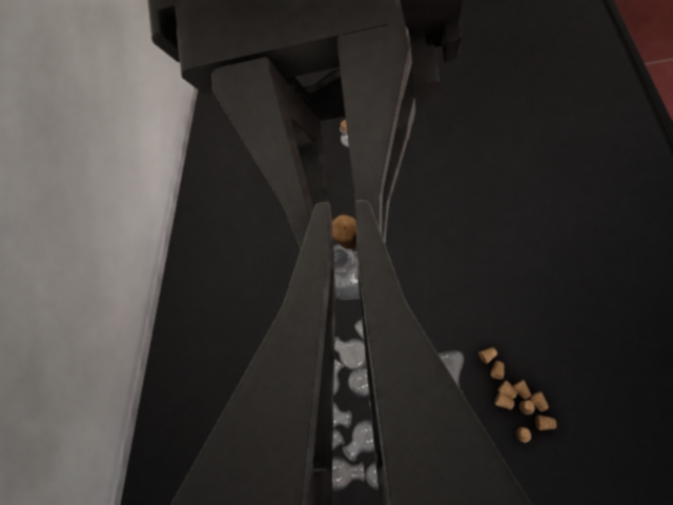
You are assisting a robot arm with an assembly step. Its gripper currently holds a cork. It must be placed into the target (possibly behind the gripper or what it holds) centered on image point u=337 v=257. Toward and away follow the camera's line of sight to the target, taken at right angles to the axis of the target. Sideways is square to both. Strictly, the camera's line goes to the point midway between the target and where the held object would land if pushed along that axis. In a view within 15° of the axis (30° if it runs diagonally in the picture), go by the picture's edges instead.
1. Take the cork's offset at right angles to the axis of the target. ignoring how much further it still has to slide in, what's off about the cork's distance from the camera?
it's too close
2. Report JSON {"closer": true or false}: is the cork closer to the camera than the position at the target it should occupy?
{"closer": true}
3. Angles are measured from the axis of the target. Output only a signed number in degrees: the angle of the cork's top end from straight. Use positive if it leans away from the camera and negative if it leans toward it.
-7
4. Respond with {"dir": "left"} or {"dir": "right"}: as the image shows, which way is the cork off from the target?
{"dir": "right"}
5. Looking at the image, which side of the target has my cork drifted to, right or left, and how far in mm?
Right, 5.6 mm
